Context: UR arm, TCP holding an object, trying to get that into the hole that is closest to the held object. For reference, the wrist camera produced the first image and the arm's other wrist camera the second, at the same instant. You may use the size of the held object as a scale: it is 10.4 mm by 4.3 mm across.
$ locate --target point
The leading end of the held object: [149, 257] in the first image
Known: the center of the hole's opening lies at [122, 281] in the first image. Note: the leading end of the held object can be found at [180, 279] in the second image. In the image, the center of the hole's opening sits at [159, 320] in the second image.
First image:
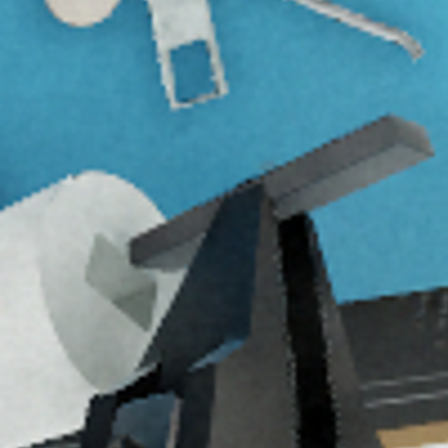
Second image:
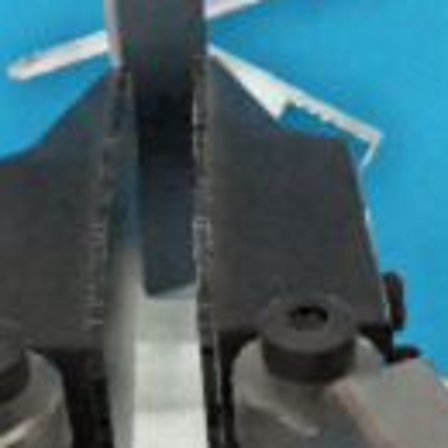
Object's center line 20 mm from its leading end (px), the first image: [244, 212]
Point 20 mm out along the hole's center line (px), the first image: [224, 240]
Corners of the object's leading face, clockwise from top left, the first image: [124, 239], [169, 248], [173, 274], [127, 267]
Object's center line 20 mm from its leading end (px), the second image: [164, 123]
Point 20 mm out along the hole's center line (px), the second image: [153, 162]
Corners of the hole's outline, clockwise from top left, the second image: [98, 298], [227, 300], [225, 343], [89, 341]
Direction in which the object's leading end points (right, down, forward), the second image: [0.11, 0.90, 0.43]
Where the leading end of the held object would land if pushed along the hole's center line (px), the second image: [181, 297]
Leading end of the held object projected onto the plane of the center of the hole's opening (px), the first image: [138, 262]

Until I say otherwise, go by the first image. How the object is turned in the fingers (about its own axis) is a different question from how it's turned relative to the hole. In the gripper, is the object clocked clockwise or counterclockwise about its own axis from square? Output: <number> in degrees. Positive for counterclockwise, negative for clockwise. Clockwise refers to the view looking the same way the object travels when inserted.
23

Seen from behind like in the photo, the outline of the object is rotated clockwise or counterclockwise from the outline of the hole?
counterclockwise

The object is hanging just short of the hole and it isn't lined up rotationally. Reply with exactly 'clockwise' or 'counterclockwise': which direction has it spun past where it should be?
counterclockwise

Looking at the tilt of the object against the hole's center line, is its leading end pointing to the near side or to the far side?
Far side

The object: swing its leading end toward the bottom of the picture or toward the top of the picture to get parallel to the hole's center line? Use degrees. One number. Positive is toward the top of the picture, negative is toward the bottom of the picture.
2

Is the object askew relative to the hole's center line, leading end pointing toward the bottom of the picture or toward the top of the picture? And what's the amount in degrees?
Down, 2°

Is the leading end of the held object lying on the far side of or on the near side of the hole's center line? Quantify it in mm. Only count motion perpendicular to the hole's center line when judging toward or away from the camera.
Far side, 5.2 mm

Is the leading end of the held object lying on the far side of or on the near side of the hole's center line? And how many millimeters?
Far side, 5.2 mm
